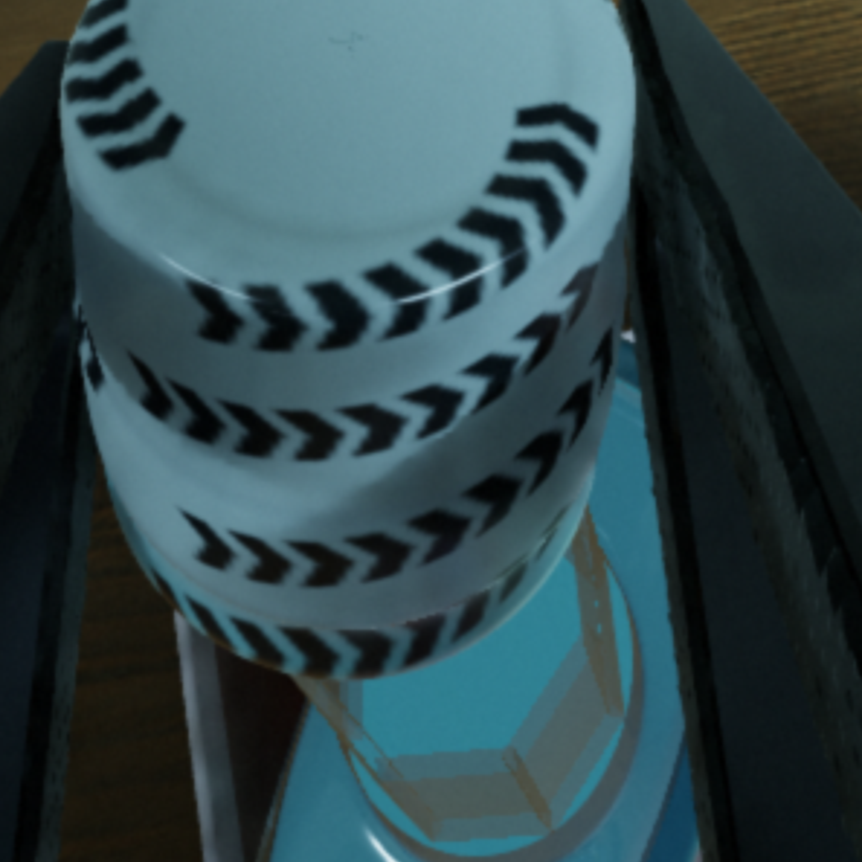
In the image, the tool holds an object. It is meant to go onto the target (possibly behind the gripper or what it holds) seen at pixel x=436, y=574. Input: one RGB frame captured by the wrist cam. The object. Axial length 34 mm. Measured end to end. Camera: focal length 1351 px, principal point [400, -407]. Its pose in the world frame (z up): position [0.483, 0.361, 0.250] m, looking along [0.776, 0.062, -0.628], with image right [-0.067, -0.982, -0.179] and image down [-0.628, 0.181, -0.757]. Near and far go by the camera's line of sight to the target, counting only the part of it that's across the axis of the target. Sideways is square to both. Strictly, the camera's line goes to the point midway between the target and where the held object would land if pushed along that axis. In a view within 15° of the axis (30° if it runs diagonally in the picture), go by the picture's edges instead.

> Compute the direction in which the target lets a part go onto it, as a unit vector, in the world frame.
[0.00, 0.00, -1.00]
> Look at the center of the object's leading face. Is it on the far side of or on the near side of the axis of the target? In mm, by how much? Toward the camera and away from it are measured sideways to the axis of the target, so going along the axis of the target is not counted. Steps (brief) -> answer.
Lower end at [352, 397], target at [436, 574]
Gap along the axis ≈ 30.7 mm
Pushed straight on, it lands at [429, 543]
Its miss has a component of 29.0 px to the far side
Scale that way ≈ 13.97 px/mm
Offset = 29.0 / 13.97 = 2.1 mm
Answer: Far side, 2.1 mm
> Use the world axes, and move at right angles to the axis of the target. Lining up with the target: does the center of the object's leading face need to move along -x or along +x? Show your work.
Move right ≈ -0.6 mm, along [0.46, -0.89, 0.00]
Move to the far side ≈ -2.1 mm, along [0.89, 0.46, 0.00]
x: -0.6 × 0.46 + -2.1 × 0.89 = -2.1 mm
Answer: -x
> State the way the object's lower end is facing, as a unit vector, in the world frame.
[-0.16, 0.20, -0.97]
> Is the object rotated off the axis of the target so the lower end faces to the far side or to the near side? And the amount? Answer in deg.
Near side, 3°
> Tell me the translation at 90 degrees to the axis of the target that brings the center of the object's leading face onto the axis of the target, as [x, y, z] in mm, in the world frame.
[-2.1, -0.4, 0.0]
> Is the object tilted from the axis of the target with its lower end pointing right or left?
Left
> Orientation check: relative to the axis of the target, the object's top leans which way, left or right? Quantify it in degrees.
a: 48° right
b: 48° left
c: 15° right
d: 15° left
c
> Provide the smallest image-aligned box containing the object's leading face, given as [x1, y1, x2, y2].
[106, 184, 597, 690]
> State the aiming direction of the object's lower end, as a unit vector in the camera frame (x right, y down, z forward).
[-0.01, 0.87, 0.49]
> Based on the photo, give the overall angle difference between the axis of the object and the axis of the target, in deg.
15°
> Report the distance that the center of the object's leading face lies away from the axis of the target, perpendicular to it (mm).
2.2 mm
